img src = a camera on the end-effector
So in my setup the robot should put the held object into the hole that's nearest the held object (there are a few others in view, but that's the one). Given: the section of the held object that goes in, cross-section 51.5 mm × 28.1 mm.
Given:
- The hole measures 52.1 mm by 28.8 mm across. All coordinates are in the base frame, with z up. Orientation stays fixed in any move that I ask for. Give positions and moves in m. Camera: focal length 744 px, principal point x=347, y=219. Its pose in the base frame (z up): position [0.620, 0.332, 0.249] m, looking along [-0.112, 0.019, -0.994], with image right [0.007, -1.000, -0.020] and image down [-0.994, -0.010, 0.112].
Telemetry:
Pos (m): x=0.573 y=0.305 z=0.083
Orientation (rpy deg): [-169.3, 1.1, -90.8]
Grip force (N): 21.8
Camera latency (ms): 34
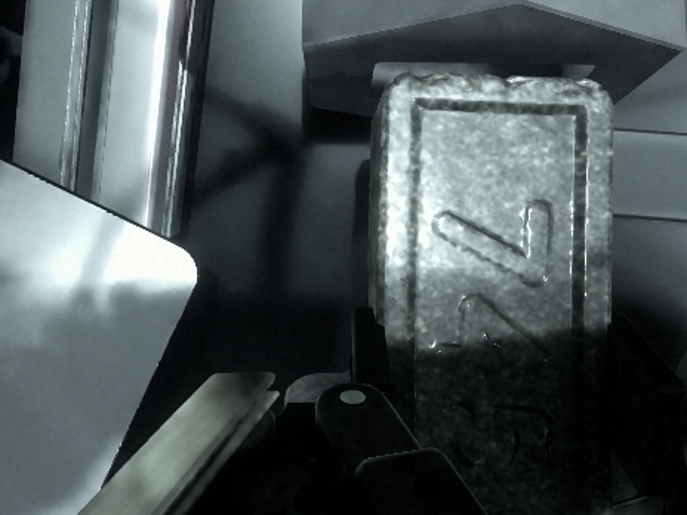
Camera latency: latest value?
34 ms
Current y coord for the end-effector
0.305 m
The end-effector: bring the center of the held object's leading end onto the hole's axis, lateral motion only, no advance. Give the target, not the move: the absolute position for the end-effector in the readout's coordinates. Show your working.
Now at x=0.573 y=0.305 z=0.083
Move by x=-0.003 y=0.000 z=-0.011
x: 0.573 - 0.003 = 0.570
y: 0.305 + 0.000 = 0.305
z: 0.083 - 0.011 = 0.072
So: x=0.570 y=0.305 z=0.072
